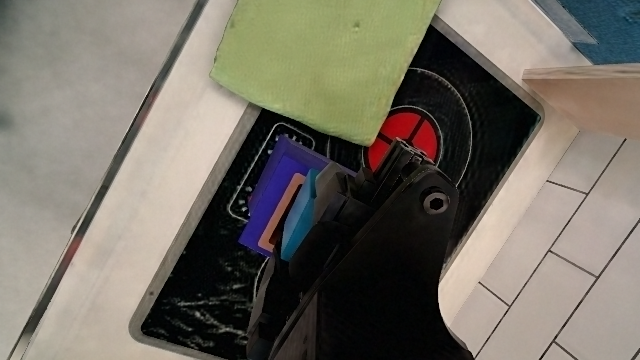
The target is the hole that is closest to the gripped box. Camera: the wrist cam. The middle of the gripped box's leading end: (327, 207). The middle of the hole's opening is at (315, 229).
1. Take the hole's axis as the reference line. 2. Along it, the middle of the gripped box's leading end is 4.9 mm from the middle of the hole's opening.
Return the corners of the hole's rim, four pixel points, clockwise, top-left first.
(299, 182), (364, 216), (330, 273), (267, 242)
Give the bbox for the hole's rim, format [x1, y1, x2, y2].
[267, 182, 364, 273]
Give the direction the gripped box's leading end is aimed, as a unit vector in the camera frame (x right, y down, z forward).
[-0.03, -0.40, 0.92]
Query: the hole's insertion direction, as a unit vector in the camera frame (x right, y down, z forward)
[0.04, -0.26, 0.96]
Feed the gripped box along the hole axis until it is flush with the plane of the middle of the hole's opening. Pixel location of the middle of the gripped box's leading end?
(328, 204)
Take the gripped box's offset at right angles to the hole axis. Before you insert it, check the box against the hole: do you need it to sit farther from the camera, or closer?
Farther
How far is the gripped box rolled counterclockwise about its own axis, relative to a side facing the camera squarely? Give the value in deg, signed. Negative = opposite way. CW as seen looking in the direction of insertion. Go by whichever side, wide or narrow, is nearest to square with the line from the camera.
-30
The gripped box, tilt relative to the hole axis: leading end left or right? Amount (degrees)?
5° left
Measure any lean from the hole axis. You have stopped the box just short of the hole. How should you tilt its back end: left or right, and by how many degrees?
Left, 5°
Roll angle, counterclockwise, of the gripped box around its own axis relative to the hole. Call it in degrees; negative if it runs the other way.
+4
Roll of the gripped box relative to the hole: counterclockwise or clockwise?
counterclockwise
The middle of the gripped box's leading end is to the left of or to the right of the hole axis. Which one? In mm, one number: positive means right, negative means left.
+5
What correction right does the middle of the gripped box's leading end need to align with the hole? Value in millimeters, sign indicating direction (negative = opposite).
-5
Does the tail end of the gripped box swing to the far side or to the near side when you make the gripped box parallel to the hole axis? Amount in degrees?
8° to the near side
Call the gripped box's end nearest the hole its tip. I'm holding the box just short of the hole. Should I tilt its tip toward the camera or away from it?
Away from the camera.
